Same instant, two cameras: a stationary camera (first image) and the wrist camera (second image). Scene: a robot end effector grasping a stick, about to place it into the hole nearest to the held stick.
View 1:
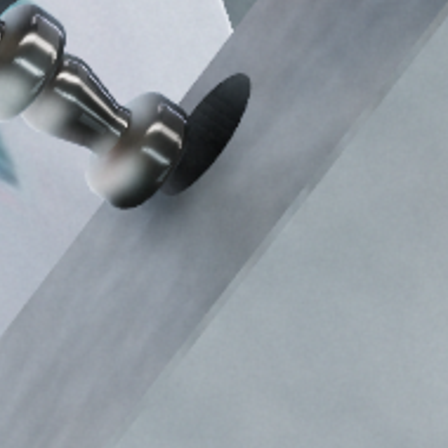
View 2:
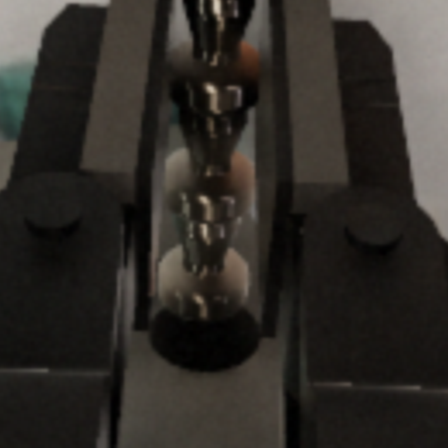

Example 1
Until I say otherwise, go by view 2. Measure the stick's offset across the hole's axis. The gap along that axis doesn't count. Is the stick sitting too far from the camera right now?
Yes
